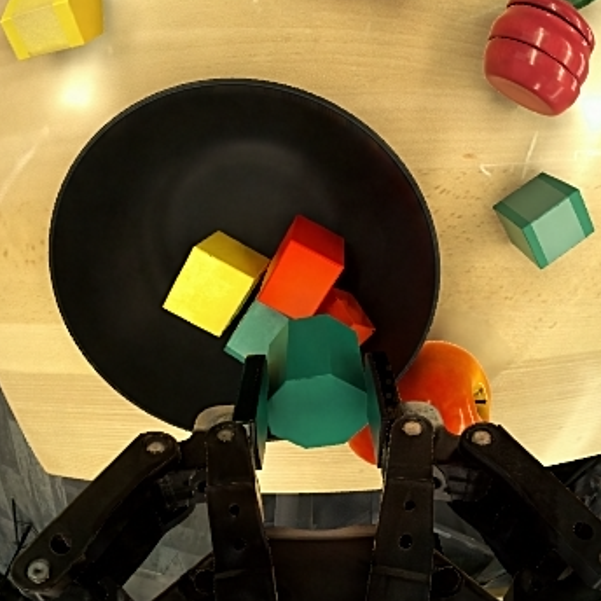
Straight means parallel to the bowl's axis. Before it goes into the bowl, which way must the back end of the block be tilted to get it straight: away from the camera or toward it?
The back end must be tilted 4° toward the camera.

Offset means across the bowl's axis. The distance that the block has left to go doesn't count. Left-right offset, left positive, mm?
-37 mm

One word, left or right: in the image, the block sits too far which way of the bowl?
right

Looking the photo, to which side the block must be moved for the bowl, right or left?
Left

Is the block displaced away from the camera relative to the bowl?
Yes

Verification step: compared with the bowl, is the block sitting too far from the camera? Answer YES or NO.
YES

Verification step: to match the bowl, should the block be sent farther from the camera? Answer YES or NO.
NO
